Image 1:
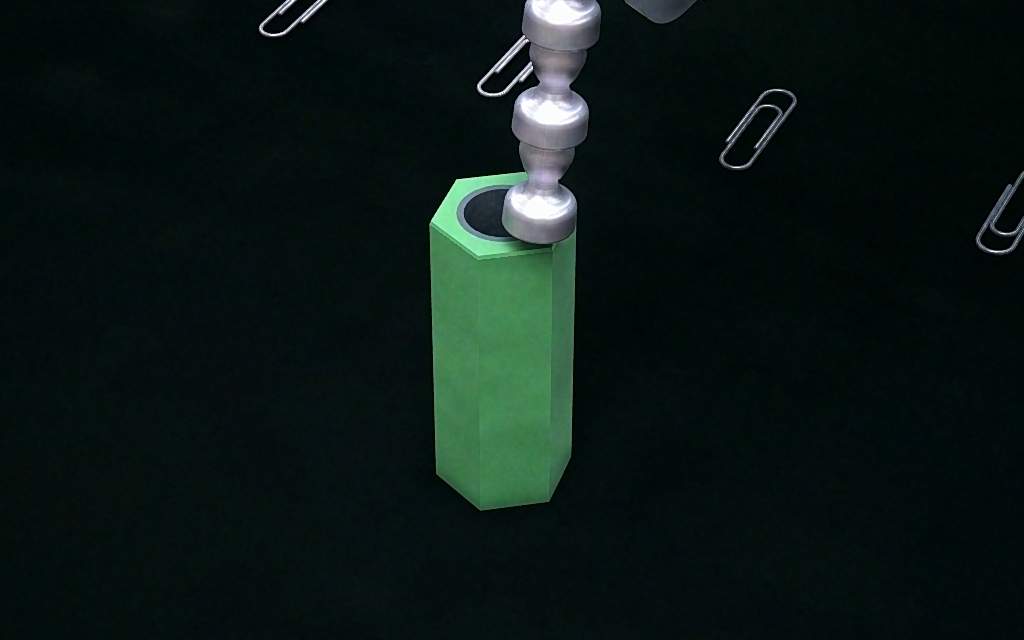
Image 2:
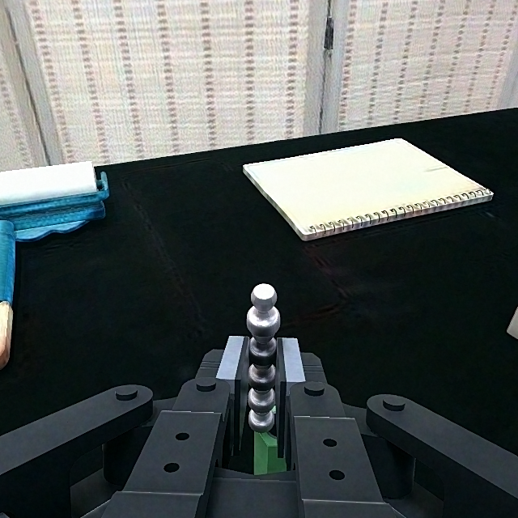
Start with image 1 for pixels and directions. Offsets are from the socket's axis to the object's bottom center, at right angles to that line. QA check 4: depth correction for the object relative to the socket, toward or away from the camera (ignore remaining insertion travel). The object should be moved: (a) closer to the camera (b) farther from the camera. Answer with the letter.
b
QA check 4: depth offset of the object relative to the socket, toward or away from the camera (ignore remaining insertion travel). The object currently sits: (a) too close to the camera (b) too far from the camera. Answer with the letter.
a
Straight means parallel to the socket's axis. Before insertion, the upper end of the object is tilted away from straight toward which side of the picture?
Right
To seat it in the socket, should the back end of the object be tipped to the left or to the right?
left
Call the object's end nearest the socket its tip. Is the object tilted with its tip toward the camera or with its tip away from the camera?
It's tilted 4° with its tip toward the camera.
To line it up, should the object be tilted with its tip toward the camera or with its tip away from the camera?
Tilt it 4° with its tip away from the camera.
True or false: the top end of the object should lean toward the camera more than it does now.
True
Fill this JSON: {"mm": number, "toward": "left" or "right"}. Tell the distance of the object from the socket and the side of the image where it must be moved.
{"mm": 5.1, "toward": "left"}
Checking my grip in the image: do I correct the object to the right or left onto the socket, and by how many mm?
Left, 5.1 mm
